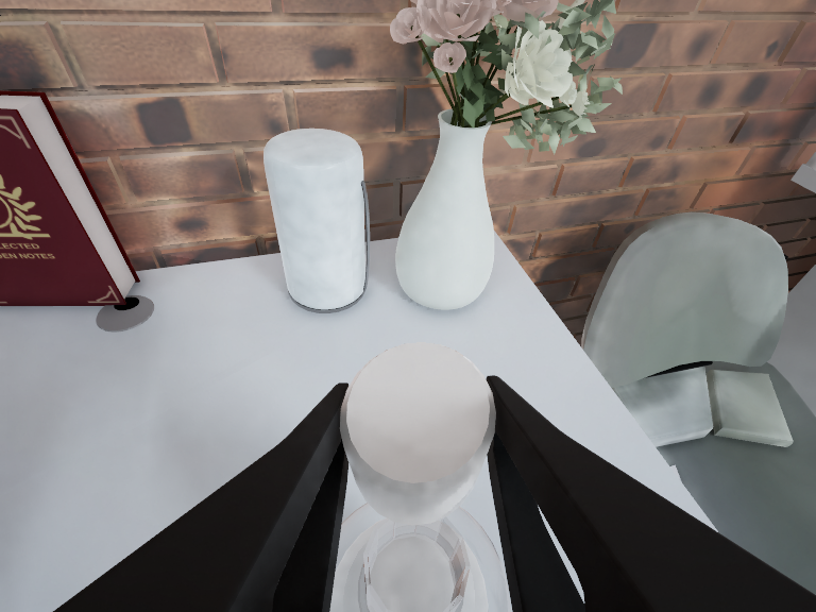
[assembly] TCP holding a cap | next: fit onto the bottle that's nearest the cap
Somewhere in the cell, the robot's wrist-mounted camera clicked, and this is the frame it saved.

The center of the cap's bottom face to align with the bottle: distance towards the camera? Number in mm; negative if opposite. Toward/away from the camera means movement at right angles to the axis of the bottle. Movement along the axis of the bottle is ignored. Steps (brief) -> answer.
Leading end at [417, 450], bottle at [416, 560]
Gap along the axis ≈ 32.8 mm
Pushed straight on, it lands at [410, 497]
Its miss has a component of 59.4 px further from the camera
Scale that way ≈ 3.35 px/mm
Offset = 59.4 / 3.35 = 17.7 mm
Answer: +17.7
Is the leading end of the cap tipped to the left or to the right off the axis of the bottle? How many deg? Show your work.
Leading end at [417, 450]
20 mm back along its center line: [417, 422]
If it were straight, that would be at [422, 411]
The difference has a component of 3.0 px to the left
At about 4.1 px/mm, that's 3.0 / 4.1 = 0.7 mm
Its upper end leans asin(0.7 / 20) = 2° that way, so its leading end points to the right
Answer: right, 2°
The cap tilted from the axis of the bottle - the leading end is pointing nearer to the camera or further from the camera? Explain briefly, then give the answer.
If it were straight, the cap would be seen about 27° from end-on
It's seen about 19° from end-on
Its upper end leans 27 - 19 = 8° nearer to the camera, so its leading end points further from the camera
Answer: further
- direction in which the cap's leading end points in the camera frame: [0.01, 0.61, 0.79]
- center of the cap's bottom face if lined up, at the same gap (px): [426, 521]
